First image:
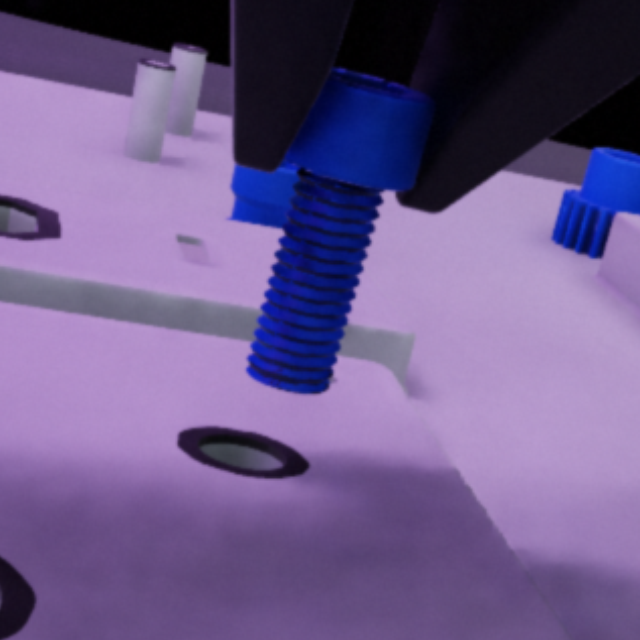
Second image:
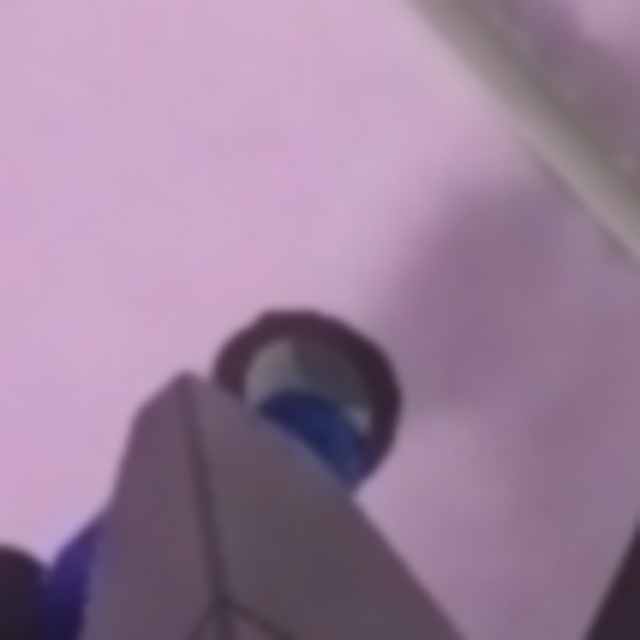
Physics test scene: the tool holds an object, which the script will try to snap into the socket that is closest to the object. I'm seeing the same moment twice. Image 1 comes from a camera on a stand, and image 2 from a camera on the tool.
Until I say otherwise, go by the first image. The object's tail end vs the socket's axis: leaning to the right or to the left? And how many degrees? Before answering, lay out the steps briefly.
Leading end at (286, 378)
20 mm back along its center line: (338, 171)
If it were straight, that would be at (332, 170)
The difference has a component of 6.3 px to the right
At about 11.11 px/mm, that's 6.3 / 11.11 = 0.6 mm
Its tail end leans asin(0.6 / 20) = 2° that way, so its leading end points to the left
Answer: right, 2 degrees
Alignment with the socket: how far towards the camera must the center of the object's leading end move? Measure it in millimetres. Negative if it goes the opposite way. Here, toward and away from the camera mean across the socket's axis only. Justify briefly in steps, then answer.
The first image: leading end at (286, 378), socket at (242, 452)
The second image: leading end at (303, 451), socket at (304, 402)
Let g be the gap along the axis, d the offset away from the first image's camera, and s the offset to the right in the first image
s ≈ 2.7 mm
In the first image it looks 7.7 mm out along the axis: 0.94 g + 0.34 d = 7.7
In the second image it looks 1.9 mm across the axis (right is positive): -0.95 d + 0.32 s = 1.9
Solving: g = 8.6 mm, d = -1.1 mm
Answer: -1.1
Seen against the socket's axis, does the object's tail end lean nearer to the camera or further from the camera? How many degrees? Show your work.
If it were straight, the object would be seen about 73° from end-on
It's seen about 74° from end-on
Its tail end leans 74 - 73 = 1° further from the camera, so its leading end points nearer to the camera
Answer: further, 1 degree
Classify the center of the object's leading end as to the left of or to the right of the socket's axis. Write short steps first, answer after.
Leading end at (286, 378), socket at (242, 452)
Gap along the axis ≈ 8.5 mm
Pushed straight in, it lands at (268, 461)
Its miss has a component of 27.6 px to the right
Scale that way ≈ 10.33 px/mm
Offset = 27.6 / 10.33 = 2.7 mm
Answer: right
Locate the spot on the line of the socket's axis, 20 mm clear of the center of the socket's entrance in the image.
(284, 252)
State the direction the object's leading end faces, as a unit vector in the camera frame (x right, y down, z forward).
[-0.25, 0.90, 0.37]
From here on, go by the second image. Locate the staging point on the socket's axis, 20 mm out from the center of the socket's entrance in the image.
(192, 526)
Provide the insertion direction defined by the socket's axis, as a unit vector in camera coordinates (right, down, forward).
[0.22, -0.30, 0.93]
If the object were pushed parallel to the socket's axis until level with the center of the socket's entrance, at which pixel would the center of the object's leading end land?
(347, 400)
